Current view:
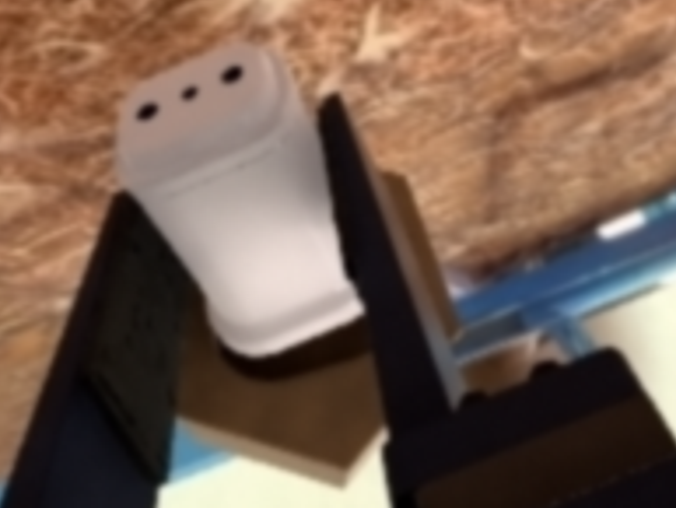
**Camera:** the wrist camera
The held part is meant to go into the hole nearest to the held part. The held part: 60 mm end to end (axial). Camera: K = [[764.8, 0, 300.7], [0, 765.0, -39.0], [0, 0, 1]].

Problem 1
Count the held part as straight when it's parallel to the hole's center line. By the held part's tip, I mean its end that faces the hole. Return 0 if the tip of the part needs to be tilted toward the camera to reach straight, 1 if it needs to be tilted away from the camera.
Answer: 1
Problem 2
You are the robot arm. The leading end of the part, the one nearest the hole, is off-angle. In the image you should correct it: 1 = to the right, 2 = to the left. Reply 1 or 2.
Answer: 2
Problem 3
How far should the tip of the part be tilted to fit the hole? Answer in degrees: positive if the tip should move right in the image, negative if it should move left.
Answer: -18.9°
